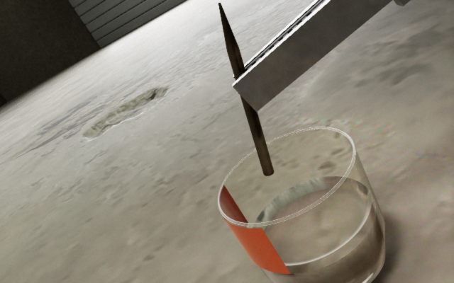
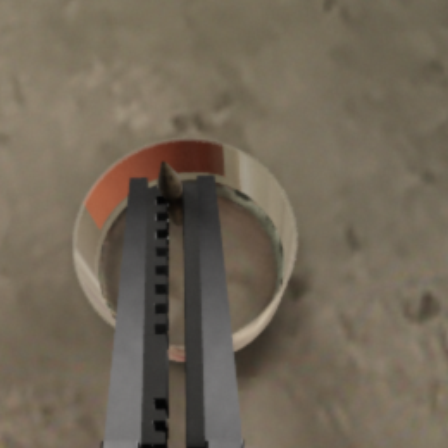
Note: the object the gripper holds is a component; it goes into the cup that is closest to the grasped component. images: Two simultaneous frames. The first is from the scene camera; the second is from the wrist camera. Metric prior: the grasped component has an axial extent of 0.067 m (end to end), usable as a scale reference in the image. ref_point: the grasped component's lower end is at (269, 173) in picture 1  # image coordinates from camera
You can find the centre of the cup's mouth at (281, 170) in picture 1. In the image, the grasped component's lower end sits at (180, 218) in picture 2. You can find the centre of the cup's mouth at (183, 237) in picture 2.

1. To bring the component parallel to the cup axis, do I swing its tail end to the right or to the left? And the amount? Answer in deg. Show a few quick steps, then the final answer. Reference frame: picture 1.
Leading end at (269, 173)
50 mm back along its center line: (233, 52)
If it were straight, that would be at (206, 64)
The difference has a component of 29.5 px to the right
At about 2.89 px/mm, that's 29.5 / 2.89 = 10.2 mm
Its tail end leans asin(10.2 / 50) = 12° that way, so its leading end points to the left
Answer: Left, 12°
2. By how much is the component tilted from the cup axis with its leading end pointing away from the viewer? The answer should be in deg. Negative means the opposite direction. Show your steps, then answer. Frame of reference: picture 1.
If it were straight, the component would be seen about 60° from end-on
It's seen about 61° from end-on
Its tail end leans 61 - 60 = 1° away from the viewer, so its leading end points toward the viewer
Answer: -1
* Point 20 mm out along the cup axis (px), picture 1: (259, 130)
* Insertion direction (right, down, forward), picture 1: [0.47, 0.79, 0.39]
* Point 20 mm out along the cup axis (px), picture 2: (176, 212)
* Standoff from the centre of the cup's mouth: 1.4 mm
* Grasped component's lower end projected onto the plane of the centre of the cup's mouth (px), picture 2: (180, 220)
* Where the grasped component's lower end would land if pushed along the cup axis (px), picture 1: (270, 176)
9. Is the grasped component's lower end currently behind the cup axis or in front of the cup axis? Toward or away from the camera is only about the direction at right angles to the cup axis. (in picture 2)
Behind
